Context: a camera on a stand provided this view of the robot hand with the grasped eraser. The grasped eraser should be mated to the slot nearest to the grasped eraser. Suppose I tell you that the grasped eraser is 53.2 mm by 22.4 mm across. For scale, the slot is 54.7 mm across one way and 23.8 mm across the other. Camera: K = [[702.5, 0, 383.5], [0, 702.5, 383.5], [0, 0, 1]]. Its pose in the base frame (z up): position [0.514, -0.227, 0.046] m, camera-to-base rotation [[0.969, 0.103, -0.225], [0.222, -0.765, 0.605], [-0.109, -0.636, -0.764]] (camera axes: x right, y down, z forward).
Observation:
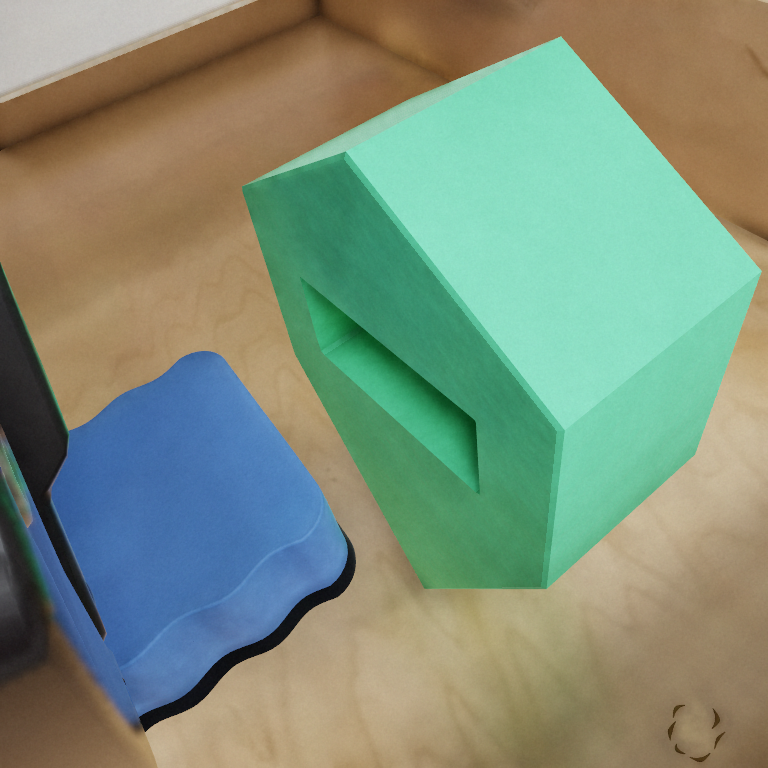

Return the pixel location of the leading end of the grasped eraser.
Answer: [288, 447]
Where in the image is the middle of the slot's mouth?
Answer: [385, 380]
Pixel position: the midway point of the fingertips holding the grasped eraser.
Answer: [31, 649]
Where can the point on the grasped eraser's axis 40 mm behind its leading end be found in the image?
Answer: [103, 573]
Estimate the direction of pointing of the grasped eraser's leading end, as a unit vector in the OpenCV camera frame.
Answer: [0.81, -0.55, 0.21]
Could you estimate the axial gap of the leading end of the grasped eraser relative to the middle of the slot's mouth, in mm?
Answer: 24.0 mm
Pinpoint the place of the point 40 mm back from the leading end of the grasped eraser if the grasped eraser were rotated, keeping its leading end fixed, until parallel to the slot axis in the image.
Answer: [99, 577]
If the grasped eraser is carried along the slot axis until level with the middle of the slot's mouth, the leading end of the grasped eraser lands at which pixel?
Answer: [385, 380]
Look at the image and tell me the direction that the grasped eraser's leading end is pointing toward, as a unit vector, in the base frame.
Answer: [0.68, 0.73, 0.10]
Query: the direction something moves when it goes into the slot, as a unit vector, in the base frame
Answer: [0.62, 0.78, 0.00]
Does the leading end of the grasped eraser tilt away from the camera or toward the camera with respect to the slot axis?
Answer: toward
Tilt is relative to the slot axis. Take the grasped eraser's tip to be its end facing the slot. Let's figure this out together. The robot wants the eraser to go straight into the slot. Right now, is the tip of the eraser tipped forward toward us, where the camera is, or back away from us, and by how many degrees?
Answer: Forward toward us, 8 degrees.
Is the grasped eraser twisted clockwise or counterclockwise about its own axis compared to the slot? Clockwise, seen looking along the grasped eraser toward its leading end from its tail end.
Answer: counterclockwise
